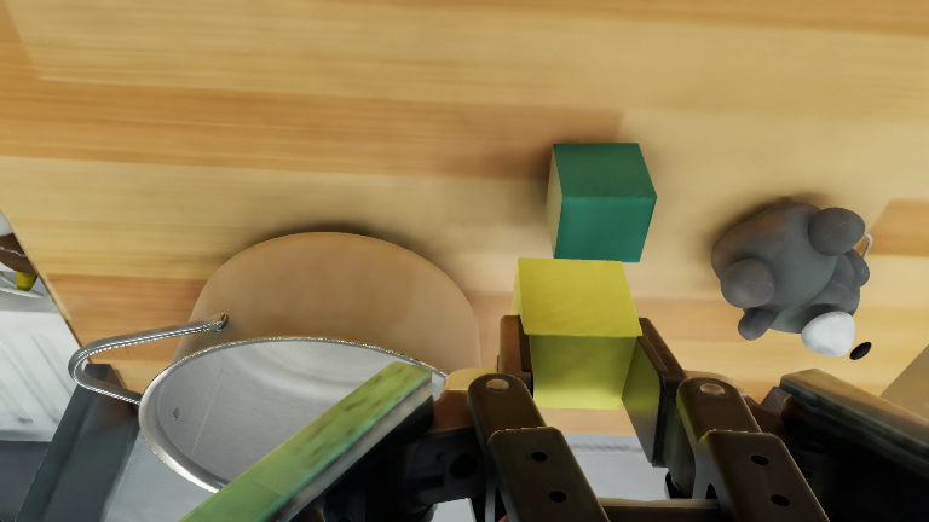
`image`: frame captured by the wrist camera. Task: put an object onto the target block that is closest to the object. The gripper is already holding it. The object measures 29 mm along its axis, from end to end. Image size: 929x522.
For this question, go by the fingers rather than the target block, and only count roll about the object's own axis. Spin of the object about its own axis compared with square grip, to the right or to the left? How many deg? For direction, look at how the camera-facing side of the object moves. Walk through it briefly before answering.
Across its leading end, its midline runs from (512, 294) to (612, 297)
Square in the fingers, that would run from (512, 295) to (612, 296)
So it's rolled about 2° to the right
Answer: 2 degrees right
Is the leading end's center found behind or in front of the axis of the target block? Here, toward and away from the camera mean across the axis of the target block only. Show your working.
Leading end at (562, 296), target block at (603, 232)
Gap along the axis ≈ 28.2 mm
Pushed straight on, it lands at (552, 230)
Its miss has a component of 11.4 px toward the viewer
Scale that way ≈ 2.25 px/mm
Offset = 11.4 / 2.25 = 5.1 mm
Answer: In front
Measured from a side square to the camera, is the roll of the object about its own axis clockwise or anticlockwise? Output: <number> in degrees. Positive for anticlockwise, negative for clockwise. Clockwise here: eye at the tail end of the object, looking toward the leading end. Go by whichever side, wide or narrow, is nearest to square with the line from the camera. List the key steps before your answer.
Across its leading end, its midline runs from (512, 294) to (612, 297)
Square to the camera, that would run from (513, 303) to (612, 288)
So it's rolled about 15° clockwise
Answer: -15
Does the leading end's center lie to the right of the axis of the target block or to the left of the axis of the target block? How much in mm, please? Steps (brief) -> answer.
Leading end at (562, 296), target block at (603, 232)
Gap along the axis ≈ 28.2 mm
Pushed straight on, it lands at (552, 230)
Its miss has a component of 49.9 px to the left
Scale that way ≈ 3.16 px/mm
Offset = 49.9 / 3.16 = 15.8 mm
Answer: 15.8 mm left
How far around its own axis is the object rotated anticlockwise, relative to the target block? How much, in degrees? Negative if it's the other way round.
-3
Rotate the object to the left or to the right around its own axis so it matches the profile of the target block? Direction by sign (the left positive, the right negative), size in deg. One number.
+3
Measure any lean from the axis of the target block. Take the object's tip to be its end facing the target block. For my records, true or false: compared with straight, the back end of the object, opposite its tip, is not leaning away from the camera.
True
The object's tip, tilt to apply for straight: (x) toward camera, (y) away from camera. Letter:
x
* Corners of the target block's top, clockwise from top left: (562, 196), (658, 196), (640, 263), (553, 264)
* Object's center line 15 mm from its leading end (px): (568, 333)
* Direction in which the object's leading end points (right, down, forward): [0.00, -0.64, 0.77]
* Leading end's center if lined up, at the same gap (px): (619, 297)
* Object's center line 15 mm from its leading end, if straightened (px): (568, 337)
